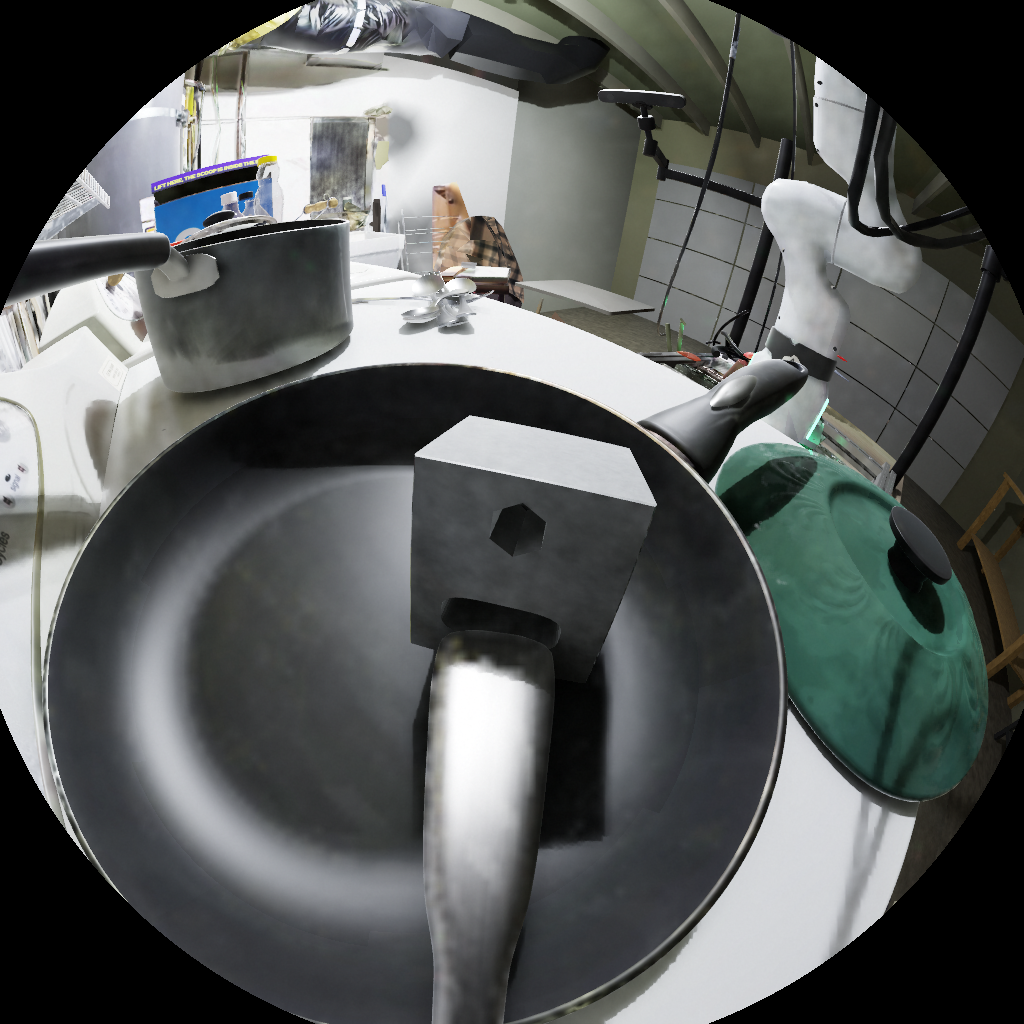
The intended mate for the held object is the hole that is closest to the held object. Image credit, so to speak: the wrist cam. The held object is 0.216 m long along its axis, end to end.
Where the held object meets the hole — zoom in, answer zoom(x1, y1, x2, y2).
zoom(220, 444, 800, 1024)
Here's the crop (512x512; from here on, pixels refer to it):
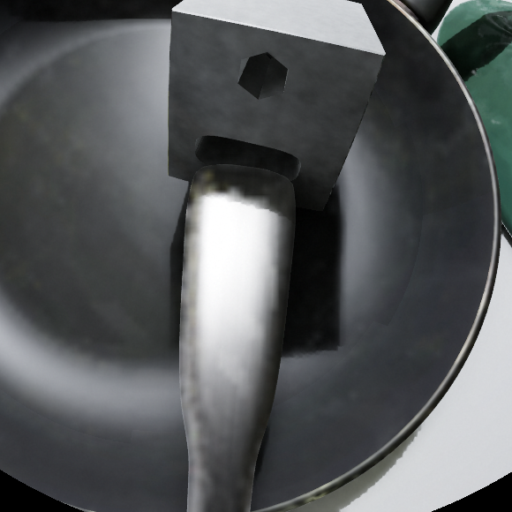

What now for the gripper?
Tilt the held object's back end 8° left and 3° to the near side, pivoting on its leading end. Move the held object 2.3 mm to the near side. Then push it straight in.

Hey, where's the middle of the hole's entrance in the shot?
x=246, y=160

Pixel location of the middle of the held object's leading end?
x=244, y=169

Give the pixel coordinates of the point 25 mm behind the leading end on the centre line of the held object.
x=236, y=266

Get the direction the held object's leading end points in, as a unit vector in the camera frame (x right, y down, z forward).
[0.03, -0.50, 0.87]

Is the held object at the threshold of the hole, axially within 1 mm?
yes

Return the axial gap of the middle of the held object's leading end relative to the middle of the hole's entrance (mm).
0.8

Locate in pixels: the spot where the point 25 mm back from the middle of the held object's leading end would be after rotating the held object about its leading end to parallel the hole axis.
x=219, y=259
